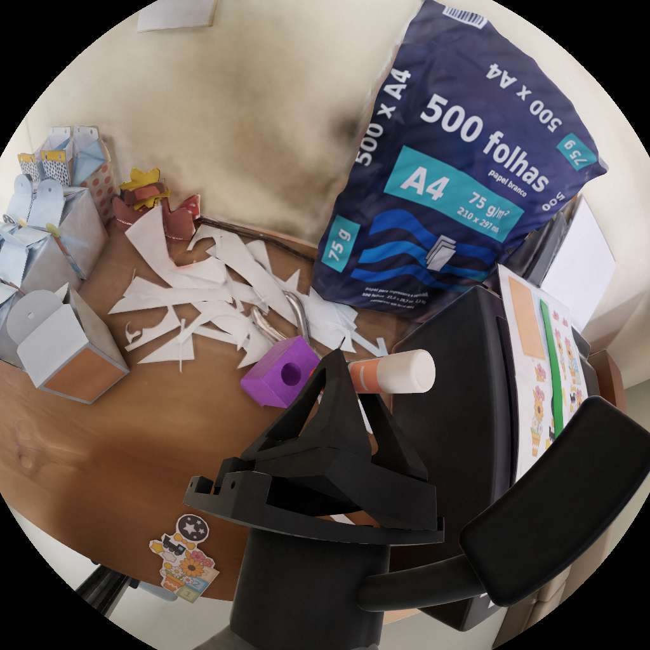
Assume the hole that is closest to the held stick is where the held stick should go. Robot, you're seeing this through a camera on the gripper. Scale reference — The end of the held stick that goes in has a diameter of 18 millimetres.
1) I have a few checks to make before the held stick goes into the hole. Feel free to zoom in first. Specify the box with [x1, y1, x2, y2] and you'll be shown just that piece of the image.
[250, 300, 410, 460]
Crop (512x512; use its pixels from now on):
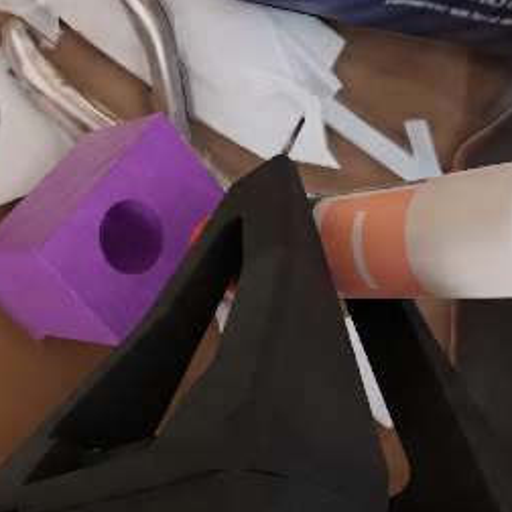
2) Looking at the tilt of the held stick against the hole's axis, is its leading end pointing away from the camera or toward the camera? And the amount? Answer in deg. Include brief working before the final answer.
Leading end at (221, 252)
50 mm back along its center line: (391, 241)
If it were straight, that would be at (415, 241)
The difference has a component of 22.0 px toward the camera
At about 3.86 px/mm, that's 22.0 / 3.86 = 5.7 mm
Its rear end leans asin(5.7 / 50) = 7° that way, so its leading end points away from the camera
=> 7 degrees away
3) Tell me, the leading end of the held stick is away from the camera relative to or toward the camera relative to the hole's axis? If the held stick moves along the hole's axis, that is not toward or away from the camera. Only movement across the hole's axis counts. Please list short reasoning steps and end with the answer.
Leading end at (221, 252), hole at (132, 236)
Gap along the axis ≈ 37.5 mm
Pushed straight in, it lands at (124, 256)
Its miss has a component of 8.6 px toward the camera
Scale that way ≈ 3.45 px/mm
Offset = 8.6 / 3.45 = 2.5 mm
=> Toward
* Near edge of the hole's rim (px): (99, 238)
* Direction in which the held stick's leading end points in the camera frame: [-0.55, 0.21, 0.81]
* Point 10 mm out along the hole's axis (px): (155, 235)
